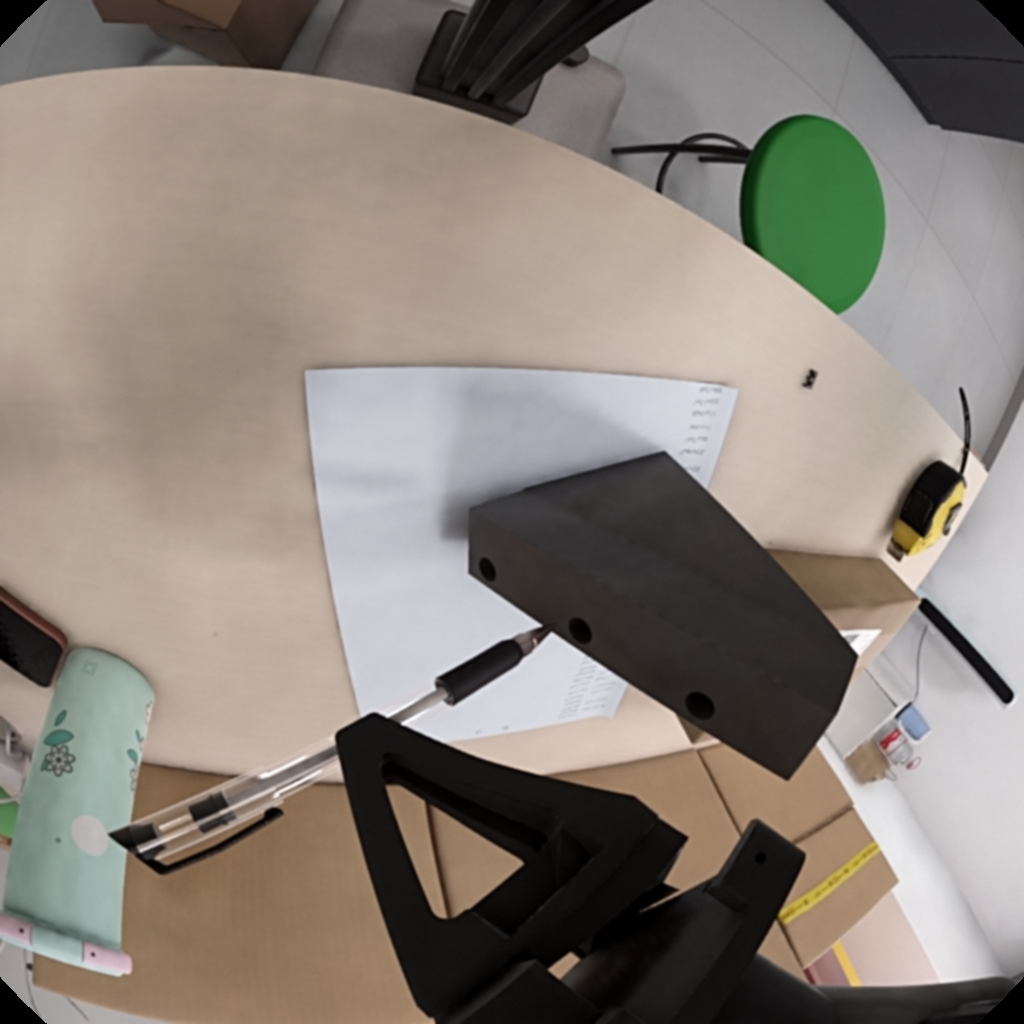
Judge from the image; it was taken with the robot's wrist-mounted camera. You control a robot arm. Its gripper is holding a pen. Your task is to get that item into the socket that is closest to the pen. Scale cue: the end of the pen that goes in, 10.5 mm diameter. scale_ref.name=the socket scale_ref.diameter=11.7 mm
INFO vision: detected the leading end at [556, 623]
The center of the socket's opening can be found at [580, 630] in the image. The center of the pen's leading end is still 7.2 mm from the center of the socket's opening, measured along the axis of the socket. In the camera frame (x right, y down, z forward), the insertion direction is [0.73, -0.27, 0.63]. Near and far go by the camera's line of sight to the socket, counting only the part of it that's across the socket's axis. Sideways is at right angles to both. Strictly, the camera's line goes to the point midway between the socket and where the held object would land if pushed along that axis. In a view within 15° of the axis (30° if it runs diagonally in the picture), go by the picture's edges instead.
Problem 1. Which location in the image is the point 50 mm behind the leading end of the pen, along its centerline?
[451, 688]
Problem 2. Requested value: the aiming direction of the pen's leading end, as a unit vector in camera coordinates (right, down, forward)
[0.72, -0.28, 0.64]
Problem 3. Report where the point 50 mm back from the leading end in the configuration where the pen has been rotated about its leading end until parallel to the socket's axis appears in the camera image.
[449, 685]
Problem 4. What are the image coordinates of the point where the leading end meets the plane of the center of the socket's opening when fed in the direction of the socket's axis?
[569, 615]
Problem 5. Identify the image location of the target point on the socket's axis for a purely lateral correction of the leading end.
[567, 639]
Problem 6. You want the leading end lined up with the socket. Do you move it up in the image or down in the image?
down
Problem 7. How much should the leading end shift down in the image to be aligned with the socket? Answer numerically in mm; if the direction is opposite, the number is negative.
7.3
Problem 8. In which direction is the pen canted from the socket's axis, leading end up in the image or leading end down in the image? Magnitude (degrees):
up, 1.1 deg
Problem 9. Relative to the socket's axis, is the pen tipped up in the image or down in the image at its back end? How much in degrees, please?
down, 1.1 deg
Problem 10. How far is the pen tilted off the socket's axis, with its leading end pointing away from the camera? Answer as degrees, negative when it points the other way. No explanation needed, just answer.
0.4
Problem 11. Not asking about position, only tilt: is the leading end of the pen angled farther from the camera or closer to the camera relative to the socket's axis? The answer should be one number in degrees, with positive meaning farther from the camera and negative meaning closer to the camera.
0.4
